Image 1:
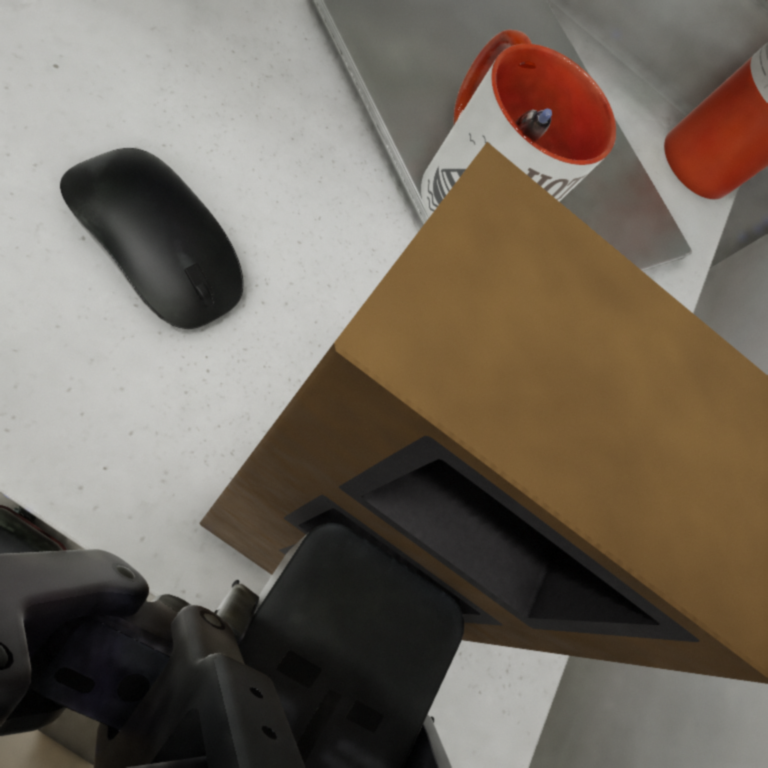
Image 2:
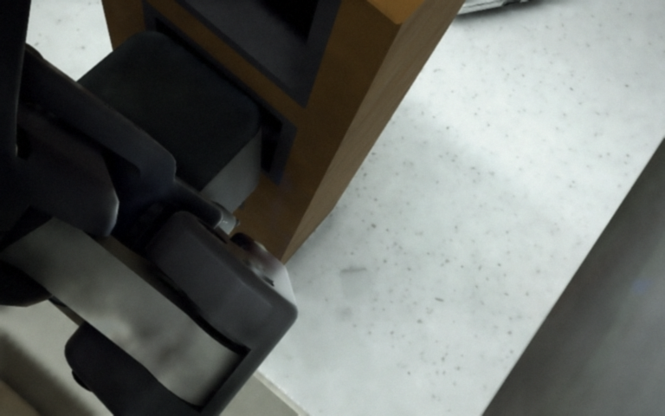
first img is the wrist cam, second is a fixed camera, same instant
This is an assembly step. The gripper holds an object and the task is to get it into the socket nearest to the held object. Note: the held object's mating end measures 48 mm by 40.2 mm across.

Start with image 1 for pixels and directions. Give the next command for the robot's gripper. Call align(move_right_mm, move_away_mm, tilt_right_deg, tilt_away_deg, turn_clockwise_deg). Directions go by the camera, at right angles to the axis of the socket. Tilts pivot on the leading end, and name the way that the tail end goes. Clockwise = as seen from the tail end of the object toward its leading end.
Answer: align(0.0, 0.4, 0, 0, 5)
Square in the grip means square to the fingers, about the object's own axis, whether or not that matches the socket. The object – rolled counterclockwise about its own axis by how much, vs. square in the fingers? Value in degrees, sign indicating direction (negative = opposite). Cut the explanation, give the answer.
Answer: 0.7
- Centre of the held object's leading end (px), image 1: (380, 568)
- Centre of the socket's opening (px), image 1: (381, 565)
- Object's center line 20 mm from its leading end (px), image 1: (343, 632)
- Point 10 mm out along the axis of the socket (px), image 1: (363, 597)
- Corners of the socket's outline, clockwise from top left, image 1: (296, 524), (333, 507), (483, 615), (418, 611)
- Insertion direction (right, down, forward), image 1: [0.49, -0.73, 0.47]
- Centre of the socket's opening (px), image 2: (216, 101)
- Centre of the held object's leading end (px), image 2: (214, 102)
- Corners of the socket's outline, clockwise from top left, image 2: (154, 15), (283, 123), (269, 173), (162, 83)
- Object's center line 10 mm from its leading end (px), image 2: (193, 123)
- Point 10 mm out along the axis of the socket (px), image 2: (195, 122)
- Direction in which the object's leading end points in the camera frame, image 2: [0.62, -0.70, 0.36]
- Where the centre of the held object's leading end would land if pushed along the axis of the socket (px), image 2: (216, 100)
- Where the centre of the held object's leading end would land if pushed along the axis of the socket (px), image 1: (381, 565)
